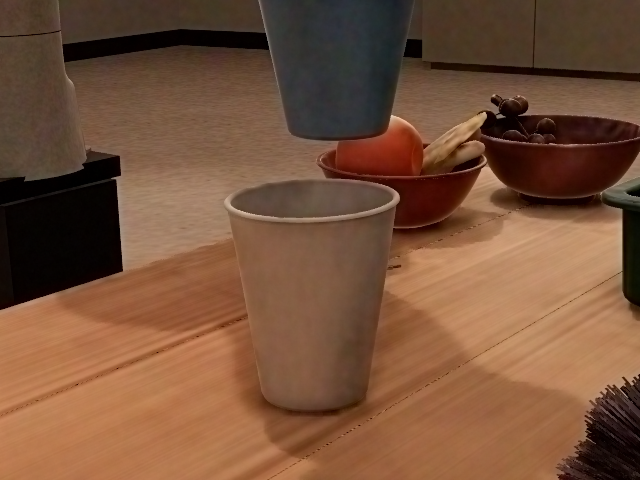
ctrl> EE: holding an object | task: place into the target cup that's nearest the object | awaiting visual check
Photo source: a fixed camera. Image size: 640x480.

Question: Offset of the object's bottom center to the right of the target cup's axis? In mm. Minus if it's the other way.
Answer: 14
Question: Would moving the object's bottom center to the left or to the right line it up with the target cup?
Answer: Left
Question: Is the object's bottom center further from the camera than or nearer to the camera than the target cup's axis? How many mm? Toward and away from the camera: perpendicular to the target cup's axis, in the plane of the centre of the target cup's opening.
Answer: Nearer, 1 mm
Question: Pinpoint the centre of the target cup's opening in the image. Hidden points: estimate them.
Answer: [312, 197]
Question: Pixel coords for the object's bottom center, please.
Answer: [338, 133]
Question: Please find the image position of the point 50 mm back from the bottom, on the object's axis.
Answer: [336, 35]
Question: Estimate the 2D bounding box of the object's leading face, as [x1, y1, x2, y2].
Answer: [289, 125, 386, 142]
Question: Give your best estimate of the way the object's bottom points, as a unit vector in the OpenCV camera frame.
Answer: [0.02, 0.96, 0.27]
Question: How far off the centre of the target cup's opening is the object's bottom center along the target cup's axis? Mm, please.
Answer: 34 mm
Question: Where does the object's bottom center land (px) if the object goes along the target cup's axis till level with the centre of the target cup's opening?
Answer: [338, 197]
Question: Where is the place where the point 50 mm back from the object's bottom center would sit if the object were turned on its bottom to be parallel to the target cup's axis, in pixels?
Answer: [336, 35]
